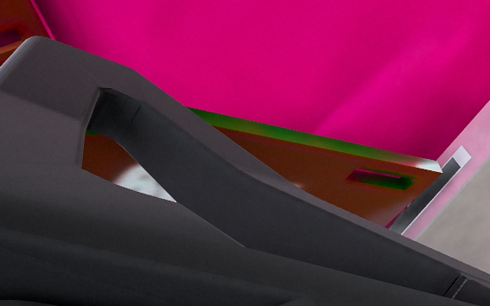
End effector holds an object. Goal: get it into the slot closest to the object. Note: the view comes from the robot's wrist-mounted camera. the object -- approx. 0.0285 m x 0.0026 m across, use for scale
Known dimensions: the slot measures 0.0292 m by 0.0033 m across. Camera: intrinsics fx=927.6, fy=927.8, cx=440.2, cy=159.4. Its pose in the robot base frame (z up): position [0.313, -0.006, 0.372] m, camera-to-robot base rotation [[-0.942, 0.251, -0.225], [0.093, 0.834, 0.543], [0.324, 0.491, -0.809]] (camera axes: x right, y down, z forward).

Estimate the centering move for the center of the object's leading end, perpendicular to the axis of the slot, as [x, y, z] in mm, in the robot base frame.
[-0.3, -0.2, 0.1]
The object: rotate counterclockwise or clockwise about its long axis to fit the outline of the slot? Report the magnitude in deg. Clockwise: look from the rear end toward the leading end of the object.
Counterclockwise, 14°
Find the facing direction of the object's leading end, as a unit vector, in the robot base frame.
[-0.75, 0.58, -0.30]
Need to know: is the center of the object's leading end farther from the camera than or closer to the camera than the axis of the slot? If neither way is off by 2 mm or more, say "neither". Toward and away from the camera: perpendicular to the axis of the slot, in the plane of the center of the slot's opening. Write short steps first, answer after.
Leading end at (389, 214), slot at (405, 219)
Gap along the axis ≈ 4.0 mm
Pushed straight in, it lands at (403, 220)
Its miss has a component of 0.7 px farther from the camera
Scale that way ≈ 3.79 px/mm
Offset = 0.7 / 3.79 = 0.2 mm
Final answer: neither
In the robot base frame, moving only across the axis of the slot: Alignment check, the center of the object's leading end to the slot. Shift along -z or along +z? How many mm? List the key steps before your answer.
Move down in the image ≈ -0.3 mm, along [0.65, 0.67, 0.36]
Move farther from the camera ≈ -0.2 mm, along [0.40, 0.10, -0.91]
z: -0.3 × 0.36 + -0.2 × -0.91 = 0.1 mm
Final answer: +z, 0.1 mm
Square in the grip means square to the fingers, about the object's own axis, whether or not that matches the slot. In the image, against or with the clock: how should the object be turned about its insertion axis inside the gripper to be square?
against the clock
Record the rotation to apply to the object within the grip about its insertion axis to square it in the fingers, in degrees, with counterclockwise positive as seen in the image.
+16°
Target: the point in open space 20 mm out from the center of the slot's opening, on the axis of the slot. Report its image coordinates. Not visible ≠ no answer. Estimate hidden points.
(330, 183)
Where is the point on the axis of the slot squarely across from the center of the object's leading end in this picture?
(391, 212)
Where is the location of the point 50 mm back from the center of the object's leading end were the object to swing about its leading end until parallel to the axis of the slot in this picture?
(165, 104)
